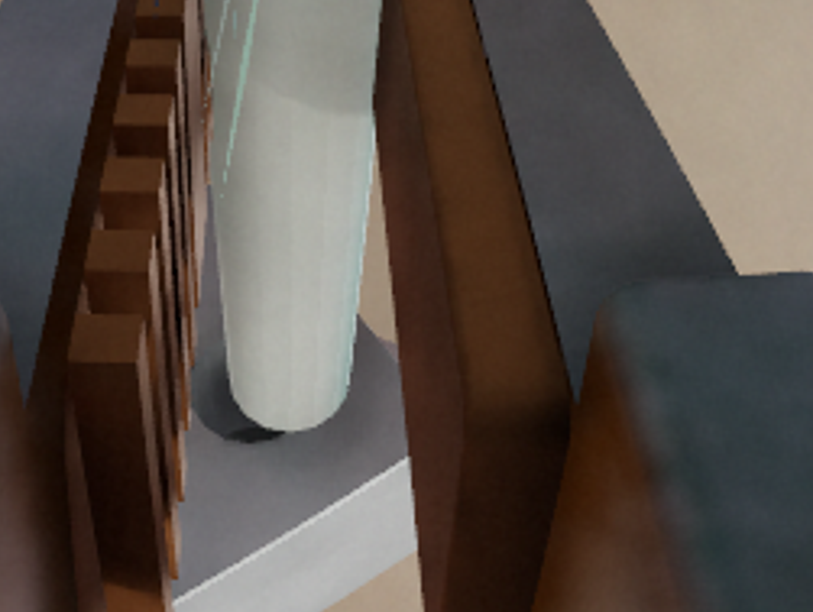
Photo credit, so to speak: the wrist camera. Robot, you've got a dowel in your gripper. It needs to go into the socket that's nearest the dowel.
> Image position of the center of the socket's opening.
(250, 387)
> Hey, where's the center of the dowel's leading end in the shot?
(289, 380)
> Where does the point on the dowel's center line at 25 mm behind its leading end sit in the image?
(290, 247)
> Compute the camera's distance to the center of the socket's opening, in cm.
11.8 cm
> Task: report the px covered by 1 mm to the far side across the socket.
9.8
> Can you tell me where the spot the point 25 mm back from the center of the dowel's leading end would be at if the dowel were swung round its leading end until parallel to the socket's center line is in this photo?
(288, 231)
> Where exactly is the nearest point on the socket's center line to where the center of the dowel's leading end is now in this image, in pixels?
(249, 376)
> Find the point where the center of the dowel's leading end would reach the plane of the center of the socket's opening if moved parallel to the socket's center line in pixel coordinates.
(289, 391)
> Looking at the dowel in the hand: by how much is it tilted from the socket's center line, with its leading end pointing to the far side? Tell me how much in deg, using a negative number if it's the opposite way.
3
